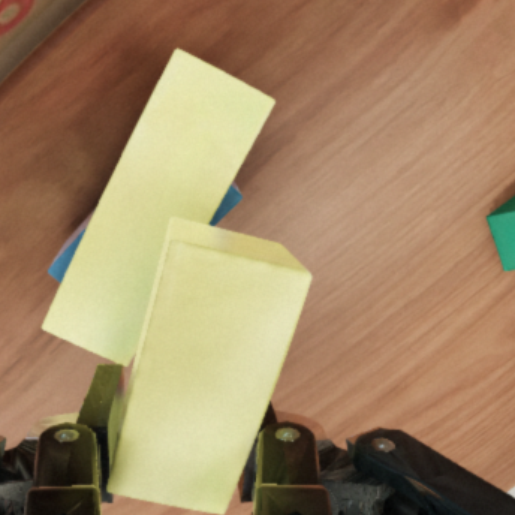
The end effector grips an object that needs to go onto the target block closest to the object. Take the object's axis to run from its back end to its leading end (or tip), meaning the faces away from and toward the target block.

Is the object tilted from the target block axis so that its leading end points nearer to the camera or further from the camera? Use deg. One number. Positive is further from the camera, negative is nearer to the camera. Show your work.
Leading end at [195, 342]
20 mm back along its center line: [199, 377]
If it were straight, that would be at [199, 388]
The difference has a component of 10.1 px nearer to the camera
At about 3.72 px/mm, that's 10.1 / 3.72 = 2.7 mm
Its back end leans asin(2.7 / 20) = 8° that way, so its leading end points further from the camera
=> 8

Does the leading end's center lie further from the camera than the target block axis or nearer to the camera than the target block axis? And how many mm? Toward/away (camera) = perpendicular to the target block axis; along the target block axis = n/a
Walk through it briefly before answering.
Leading end at [195, 342], target block at [149, 222]
Gap along the axis ≈ 20.1 mm
Pushed straight on, it lands at [192, 307]
Its miss has a component of 85.0 px further from the camera
Scale that way ≈ 3.32 px/mm
Offset = 85.0 / 3.32 = 25.6 mm
=> 25.6 mm further

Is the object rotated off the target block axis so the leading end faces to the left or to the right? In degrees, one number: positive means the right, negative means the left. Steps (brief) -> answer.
Leading end at [195, 342]
20 mm back along its center line: [199, 377]
If it were straight, that would be at [199, 388]
The difference has a component of 0.6 px to the left
At about 4.57 px/mm, that's 0.6 / 4.57 = 0.1 mm
Its back end leans asin(0.1 / 20) = 0° that way
=> 0

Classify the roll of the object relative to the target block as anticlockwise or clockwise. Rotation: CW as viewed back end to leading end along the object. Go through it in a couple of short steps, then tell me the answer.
Across its leading end, its midline runs from [141, 330] to [248, 354]
Matched to the target block, that would run from [146, 318] to [243, 365]
So it's rolled about 13° anticlockwise
=> anticlockwise

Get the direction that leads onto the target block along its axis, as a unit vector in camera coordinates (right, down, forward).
[0.04, -0.36, 0.93]

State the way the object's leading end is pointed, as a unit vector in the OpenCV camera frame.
[0.04, -0.23, 0.97]

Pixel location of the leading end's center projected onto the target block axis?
[145, 247]
